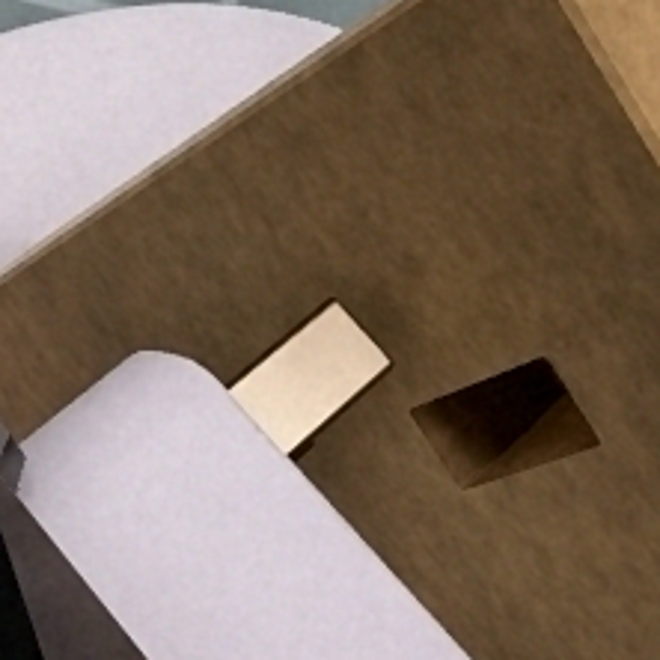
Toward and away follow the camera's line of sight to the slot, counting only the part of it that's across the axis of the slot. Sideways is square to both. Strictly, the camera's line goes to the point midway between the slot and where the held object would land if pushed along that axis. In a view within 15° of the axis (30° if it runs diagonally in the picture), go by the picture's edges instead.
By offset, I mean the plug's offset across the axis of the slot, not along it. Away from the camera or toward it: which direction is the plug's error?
Away from the camera.

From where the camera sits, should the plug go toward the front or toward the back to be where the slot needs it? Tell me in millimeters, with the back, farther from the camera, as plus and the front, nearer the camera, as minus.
-6.1 mm

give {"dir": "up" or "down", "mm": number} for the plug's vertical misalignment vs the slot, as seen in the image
{"dir": "up", "mm": 10.8}

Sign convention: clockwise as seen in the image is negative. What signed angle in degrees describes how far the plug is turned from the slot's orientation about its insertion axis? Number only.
13
